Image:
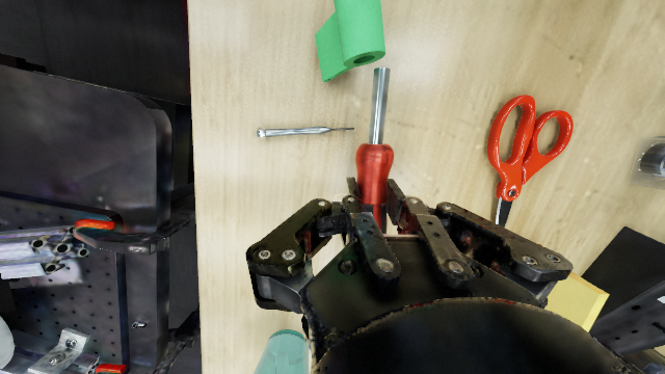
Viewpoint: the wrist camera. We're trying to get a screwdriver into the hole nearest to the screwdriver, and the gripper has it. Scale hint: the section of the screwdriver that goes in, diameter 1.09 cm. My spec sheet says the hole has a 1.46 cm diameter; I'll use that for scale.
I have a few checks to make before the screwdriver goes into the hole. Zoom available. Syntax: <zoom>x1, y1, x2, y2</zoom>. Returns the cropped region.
<zoom>340, 10, 460, 130</zoom>
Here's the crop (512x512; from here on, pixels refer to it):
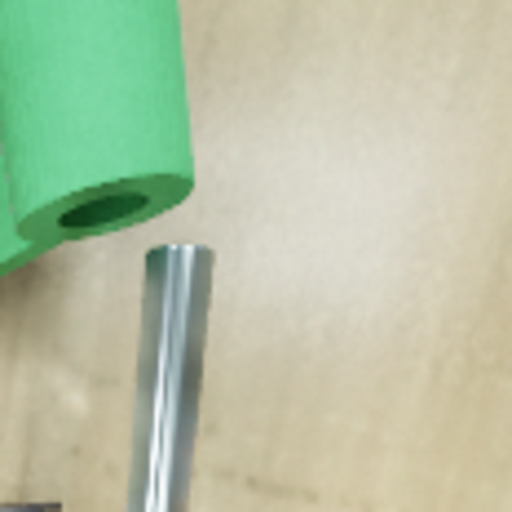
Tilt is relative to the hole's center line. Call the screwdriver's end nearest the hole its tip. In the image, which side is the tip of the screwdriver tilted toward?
Right
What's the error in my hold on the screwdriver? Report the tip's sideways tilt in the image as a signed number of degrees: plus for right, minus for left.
12°
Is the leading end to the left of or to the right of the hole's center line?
right
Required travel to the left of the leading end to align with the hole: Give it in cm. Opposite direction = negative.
1.10
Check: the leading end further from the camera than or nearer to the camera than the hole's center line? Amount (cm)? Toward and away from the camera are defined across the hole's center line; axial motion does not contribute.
Hard to tell from this view: somewhere between 0.80 cm nearer and 0.30 cm further. I'd look again from closer, or from another side.
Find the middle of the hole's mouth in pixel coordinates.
(103, 211)
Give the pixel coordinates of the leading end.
(180, 251)
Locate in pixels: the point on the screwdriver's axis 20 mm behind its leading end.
(168, 390)
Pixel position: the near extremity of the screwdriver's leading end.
(180, 242)
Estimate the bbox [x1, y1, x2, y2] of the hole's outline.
[57, 193, 149, 228]
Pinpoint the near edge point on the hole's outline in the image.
(99, 198)
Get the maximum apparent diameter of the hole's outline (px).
95
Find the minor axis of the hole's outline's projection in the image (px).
26
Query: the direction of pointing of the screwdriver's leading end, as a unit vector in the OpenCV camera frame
[0.02, -0.95, -0.32]
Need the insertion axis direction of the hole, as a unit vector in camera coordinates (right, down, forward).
[-0.18, -0.94, -0.27]
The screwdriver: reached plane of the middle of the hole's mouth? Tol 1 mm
no
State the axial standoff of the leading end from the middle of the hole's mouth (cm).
0.86
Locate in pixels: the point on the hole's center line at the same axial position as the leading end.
(110, 271)
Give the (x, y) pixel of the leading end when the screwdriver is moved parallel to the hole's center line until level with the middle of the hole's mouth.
(174, 188)
